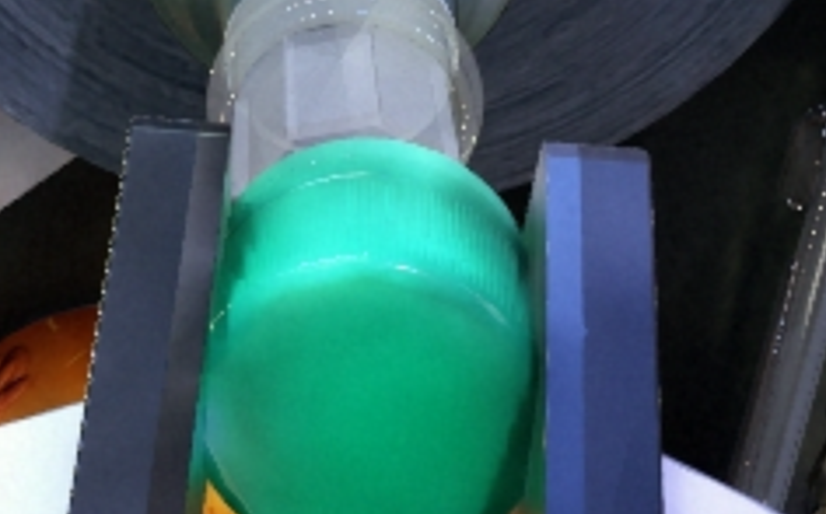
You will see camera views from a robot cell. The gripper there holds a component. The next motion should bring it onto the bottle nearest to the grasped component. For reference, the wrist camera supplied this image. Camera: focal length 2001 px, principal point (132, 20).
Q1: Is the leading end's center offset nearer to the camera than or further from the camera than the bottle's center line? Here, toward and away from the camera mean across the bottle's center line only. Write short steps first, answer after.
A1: Leading end at (368, 283), bottle at (353, 216)
Gap along the axis ≈ 13.3 mm
Pushed straight on, it lands at (360, 195)
Its miss has a component of 20.8 px nearer to the camera
Scale that way ≈ 10.04 px/mm
Offset = 20.8 / 10.04 = 2.1 mm
Answer: Nearer

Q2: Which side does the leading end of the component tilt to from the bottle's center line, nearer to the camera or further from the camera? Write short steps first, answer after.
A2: Leading end at (368, 283)
20 mm back along its center line: (366, 418)
If it were straight, that would be at (382, 442)
The difference has a component of 24.0 px nearer to the camera
At about 11.54 px/mm, that's 24.0 / 11.54 = 2.1 mm
Its rear end leans asin(2.1 / 20) = 6° that way, so its leading end points further from the camera
Answer: Further

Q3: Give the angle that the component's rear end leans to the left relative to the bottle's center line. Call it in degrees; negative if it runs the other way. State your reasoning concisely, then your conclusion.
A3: Leading end at (368, 283)
20 mm back along its center line: (366, 418)
If it were straight, that would be at (382, 442)
The difference has a component of 14.0 px to the left
At about 14.39 px/mm, that's 14.0 / 14.39 = 1.0 mm
Its rear end leans asin(1.0 / 20) = 3° that way, so its leading end points to the right
Answer: 3

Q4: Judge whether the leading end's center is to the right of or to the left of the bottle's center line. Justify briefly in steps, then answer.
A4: Leading end at (368, 283), bottle at (353, 216)
Gap along the axis ≈ 13.3 mm
Pushed straight on, it lands at (360, 195)
Its miss has a component of 8.7 px to the right
Scale that way ≈ 11.8 px/mm
Offset = 8.7 / 11.8 = 0.7 mm
Answer: Right

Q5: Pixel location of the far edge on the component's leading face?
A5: (379, 421)

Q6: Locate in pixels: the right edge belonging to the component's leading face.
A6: (531, 275)

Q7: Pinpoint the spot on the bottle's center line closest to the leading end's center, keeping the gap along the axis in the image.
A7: (361, 305)
